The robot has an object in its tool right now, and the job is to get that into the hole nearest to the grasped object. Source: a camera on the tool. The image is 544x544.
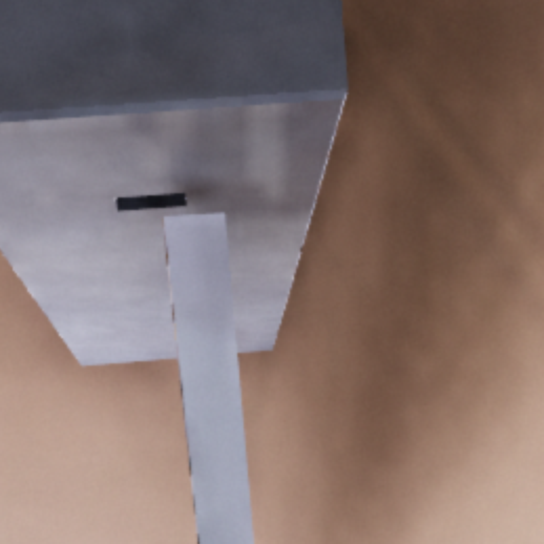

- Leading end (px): (193, 216)
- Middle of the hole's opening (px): (151, 202)
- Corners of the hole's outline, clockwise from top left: (114, 198), (185, 192), (186, 206), (117, 211)
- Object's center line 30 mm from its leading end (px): (223, 520)
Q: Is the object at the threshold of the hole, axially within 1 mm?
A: No
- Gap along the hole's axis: 3.4 mm
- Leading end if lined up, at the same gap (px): (154, 236)
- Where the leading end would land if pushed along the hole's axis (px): (189, 180)
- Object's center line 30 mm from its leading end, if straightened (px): (224, 524)
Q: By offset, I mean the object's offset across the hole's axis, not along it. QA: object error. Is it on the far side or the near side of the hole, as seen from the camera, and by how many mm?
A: Near side, 4.3 mm
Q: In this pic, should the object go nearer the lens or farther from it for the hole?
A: Farther
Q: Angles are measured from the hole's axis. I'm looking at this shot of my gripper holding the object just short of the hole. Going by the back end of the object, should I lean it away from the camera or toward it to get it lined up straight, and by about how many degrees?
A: Toward the camera, 11.9°
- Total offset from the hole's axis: 5.9 mm
